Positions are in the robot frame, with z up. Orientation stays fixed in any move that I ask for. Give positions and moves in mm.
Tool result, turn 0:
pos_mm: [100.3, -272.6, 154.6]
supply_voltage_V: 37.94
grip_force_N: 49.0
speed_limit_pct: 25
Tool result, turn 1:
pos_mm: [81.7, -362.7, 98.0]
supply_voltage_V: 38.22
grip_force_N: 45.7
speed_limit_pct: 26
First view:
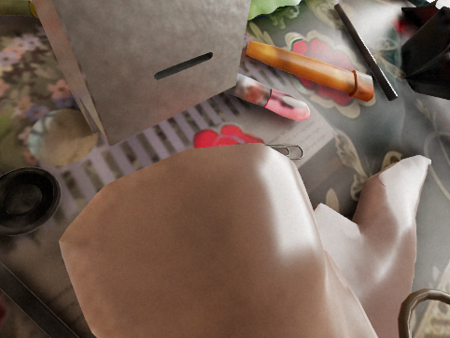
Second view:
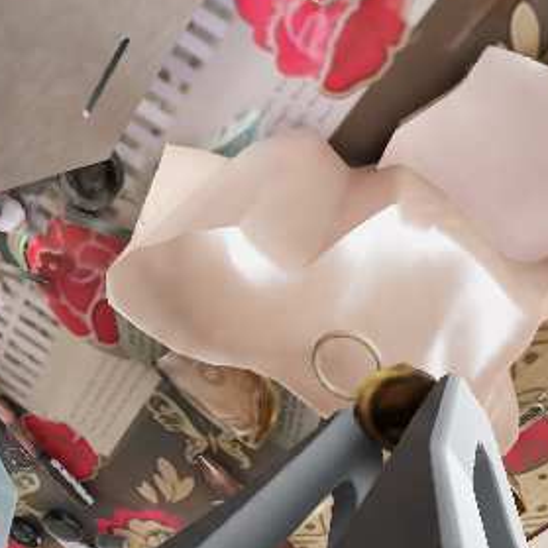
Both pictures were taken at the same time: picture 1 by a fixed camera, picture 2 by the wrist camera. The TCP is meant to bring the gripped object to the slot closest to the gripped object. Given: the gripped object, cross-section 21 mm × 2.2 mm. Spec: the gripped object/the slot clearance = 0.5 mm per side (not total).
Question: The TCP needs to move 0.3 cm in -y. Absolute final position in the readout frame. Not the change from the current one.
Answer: [81.7, -365.7, 98.0]
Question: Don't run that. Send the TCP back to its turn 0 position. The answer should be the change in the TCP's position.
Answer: [18.6, 90.1, 56.6]
